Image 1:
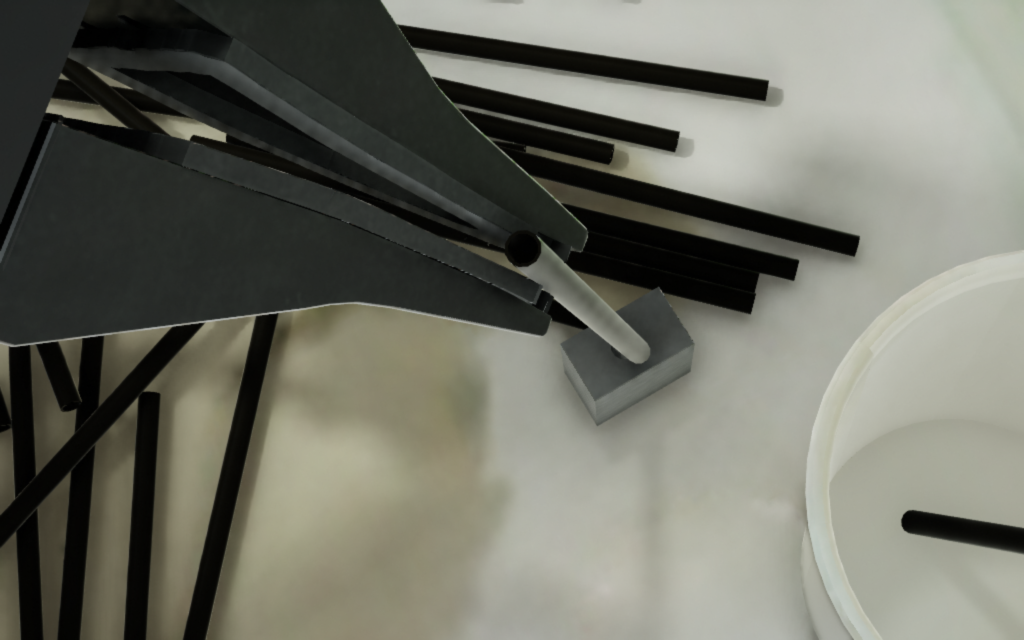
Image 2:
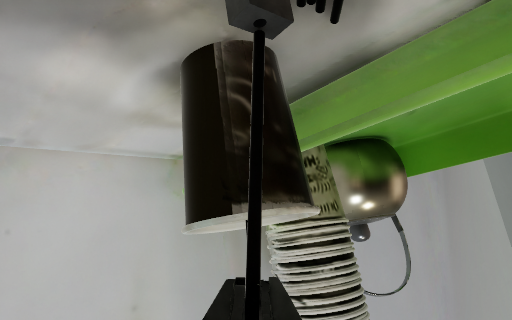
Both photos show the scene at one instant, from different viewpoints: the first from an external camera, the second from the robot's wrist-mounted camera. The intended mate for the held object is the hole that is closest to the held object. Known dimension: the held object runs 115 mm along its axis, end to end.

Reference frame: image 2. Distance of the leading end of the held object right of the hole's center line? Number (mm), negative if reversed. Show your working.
Leading end at [259, 34], hole at [260, 23]
Gap along the axis ≈ 2.3 mm
Pushed straight in, it lands at [258, 28]
Its miss has a component of 2.6 px left
Scale that way ≈ 2.78 px/mm
Offset = 2.6 / 2.78 = 0.9 mm
=> -0.9

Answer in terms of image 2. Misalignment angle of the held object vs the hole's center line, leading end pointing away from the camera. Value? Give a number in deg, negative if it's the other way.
5

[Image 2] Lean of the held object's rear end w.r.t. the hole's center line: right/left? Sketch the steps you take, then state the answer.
Leading end at [259, 34]
50 mm back along its center line: [255, 165]
If it were straight, that would be at [282, 166]
The difference has a component of 25.1 px left
At about 3.1 px/mm, that's 25.1 / 3.1 = 8.1 mm
Its rear end leans asin(8.1 / 50) = 9° that way, so its leading end points right
=> left

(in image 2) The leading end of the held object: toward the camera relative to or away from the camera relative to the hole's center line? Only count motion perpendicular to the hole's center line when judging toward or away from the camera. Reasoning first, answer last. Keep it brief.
Image 2: leading end at [259, 34], hole at [260, 23]
Image 1: leading end at [638, 351], hole at [624, 346]
Let g be the gap along the axis, d the offset away from image 2's camera, and s the offset to the right in image 2
s ≈ -0.9 mm
In image 2 it looks 3.5 mm out along the axis: 0.81 g + 0.58 d = 3.5
In image 1 it looks 2.5 mm across the axis (right is positive): 0.97 d + 0.25 s = 2.5
Solving: g = 2.3 mm, d = 2.8 mm
=> away

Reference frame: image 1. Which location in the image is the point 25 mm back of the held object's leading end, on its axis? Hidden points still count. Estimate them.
[621, 336]

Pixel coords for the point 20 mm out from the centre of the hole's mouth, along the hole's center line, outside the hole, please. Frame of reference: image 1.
[624, 317]

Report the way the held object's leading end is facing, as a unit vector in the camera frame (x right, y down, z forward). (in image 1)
[0.18, 0.12, 0.98]

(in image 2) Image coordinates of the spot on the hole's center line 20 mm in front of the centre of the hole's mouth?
[268, 73]

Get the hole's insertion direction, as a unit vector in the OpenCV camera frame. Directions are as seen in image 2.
[-0.15, -0.96, 0.24]

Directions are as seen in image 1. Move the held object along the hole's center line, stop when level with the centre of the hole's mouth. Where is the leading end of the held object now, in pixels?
[638, 354]
